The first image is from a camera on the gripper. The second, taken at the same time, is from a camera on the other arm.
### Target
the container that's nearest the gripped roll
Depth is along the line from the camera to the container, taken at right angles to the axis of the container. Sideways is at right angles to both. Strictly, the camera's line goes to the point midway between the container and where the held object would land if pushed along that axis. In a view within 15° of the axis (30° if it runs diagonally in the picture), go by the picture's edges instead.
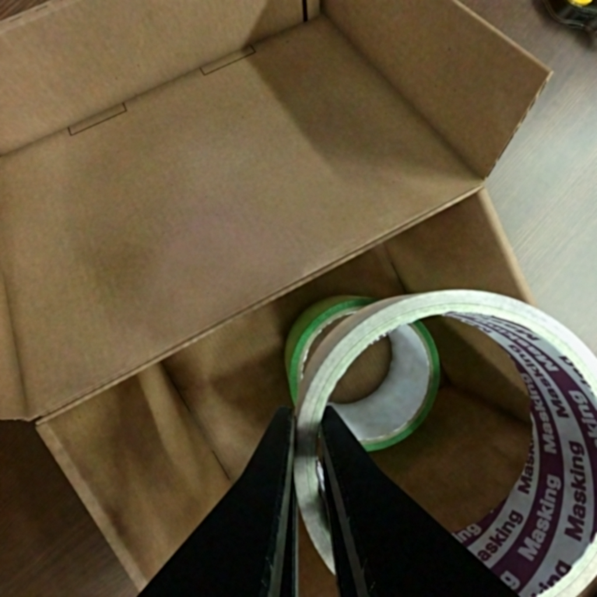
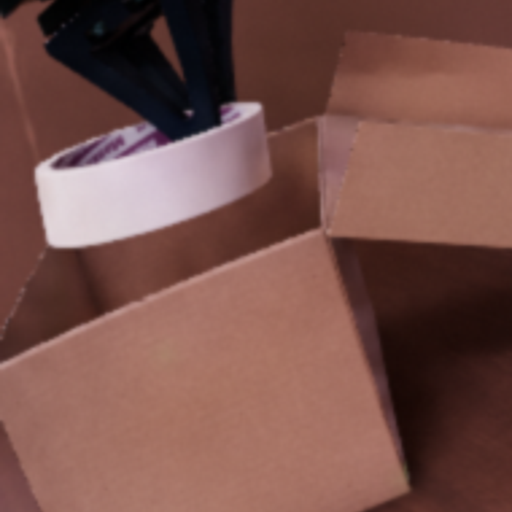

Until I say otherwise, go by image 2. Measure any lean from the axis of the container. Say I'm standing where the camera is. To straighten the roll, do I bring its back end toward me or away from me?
Toward

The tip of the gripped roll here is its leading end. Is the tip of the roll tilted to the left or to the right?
The tip is tilted to the left.

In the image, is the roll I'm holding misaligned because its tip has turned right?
No

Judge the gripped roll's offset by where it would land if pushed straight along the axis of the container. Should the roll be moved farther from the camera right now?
Yes
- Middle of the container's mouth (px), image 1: [349, 443]
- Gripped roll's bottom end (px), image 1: [421, 422]
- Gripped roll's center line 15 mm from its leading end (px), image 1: [443, 442]
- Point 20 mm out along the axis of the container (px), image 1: [367, 478]
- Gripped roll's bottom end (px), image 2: [158, 205]
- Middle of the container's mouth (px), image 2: [170, 221]
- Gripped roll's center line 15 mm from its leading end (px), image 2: [151, 164]
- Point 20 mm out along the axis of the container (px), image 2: [155, 172]
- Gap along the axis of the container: 13.2 mm
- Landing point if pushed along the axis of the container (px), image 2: [169, 239]
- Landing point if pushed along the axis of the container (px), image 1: [404, 406]
